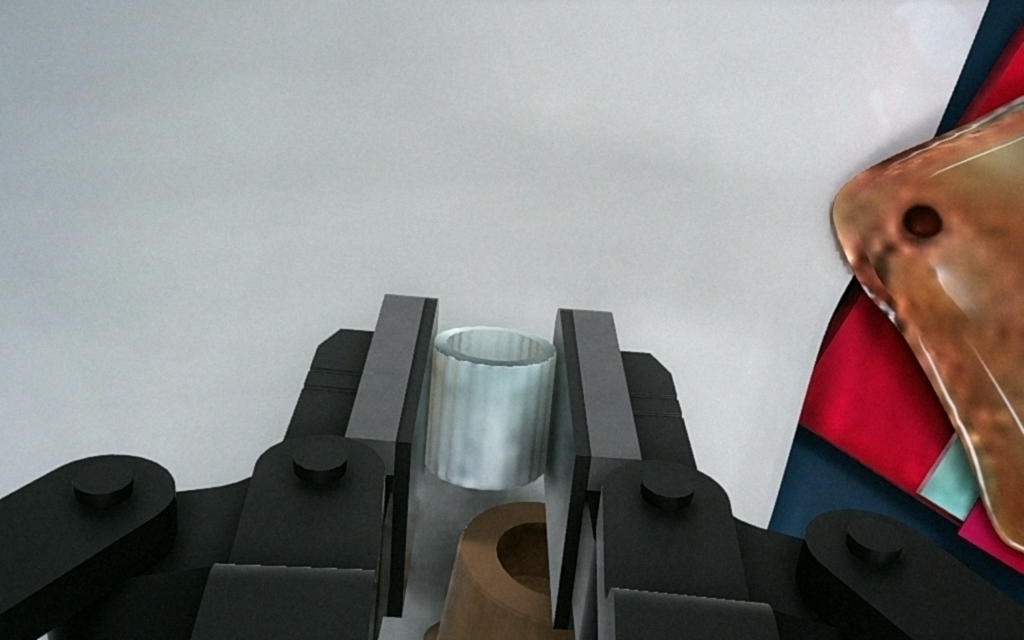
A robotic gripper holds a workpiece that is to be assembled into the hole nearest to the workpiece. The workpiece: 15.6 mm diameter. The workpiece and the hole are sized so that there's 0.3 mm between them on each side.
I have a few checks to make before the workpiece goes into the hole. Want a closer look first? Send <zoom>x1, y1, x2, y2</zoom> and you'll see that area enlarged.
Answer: <zoom>210, 90, 760, 640</zoom>
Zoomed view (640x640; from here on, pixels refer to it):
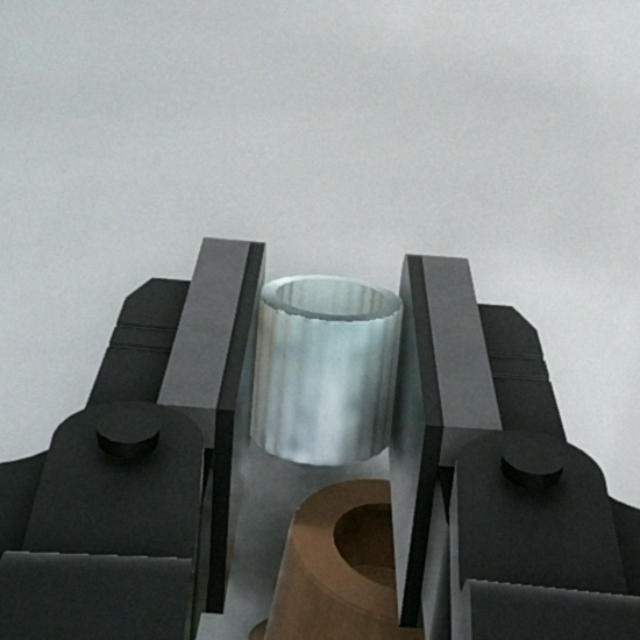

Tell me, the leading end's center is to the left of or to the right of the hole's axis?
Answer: Left

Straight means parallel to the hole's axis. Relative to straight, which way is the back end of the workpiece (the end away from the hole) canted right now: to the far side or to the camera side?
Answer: Far side

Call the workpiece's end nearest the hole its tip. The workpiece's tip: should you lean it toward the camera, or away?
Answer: away

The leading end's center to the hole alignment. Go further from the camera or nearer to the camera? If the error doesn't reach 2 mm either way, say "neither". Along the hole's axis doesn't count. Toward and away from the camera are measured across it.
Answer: Further

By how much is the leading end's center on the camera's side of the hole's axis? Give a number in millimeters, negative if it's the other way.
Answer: 7

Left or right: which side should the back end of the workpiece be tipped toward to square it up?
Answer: Right
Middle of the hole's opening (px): (400, 545)
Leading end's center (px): (318, 438)
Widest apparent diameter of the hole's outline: 138 px
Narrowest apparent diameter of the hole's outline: 83 px
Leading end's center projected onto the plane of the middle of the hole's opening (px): (291, 554)
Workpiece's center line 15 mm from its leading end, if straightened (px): (346, 321)
